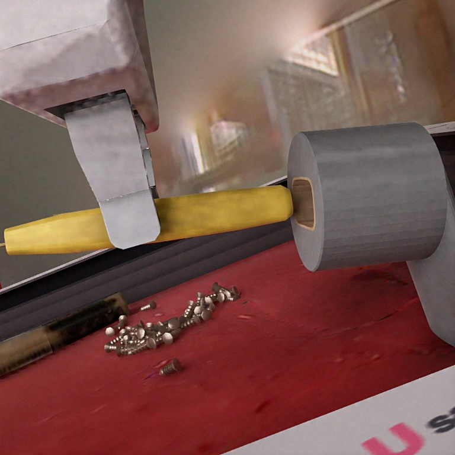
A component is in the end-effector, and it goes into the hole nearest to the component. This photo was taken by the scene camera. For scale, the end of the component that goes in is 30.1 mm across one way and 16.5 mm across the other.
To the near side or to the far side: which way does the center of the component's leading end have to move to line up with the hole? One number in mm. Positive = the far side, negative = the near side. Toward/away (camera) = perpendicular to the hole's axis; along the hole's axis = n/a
-12.9

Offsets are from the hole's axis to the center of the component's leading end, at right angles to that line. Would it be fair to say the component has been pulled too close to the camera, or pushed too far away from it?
pushed

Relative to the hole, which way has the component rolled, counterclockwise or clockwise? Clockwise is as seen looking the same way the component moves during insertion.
counterclockwise

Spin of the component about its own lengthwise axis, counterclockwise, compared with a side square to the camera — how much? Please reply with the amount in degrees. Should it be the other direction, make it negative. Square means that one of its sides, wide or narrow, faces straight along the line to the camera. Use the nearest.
2
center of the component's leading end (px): (287,203)
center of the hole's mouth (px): (302,202)
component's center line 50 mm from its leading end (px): (165,221)
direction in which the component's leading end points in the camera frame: [0.99, -0.15, 0.08]
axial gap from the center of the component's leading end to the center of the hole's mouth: 3.4 mm
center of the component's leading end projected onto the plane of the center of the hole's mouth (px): (295,202)
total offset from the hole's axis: 12.9 mm
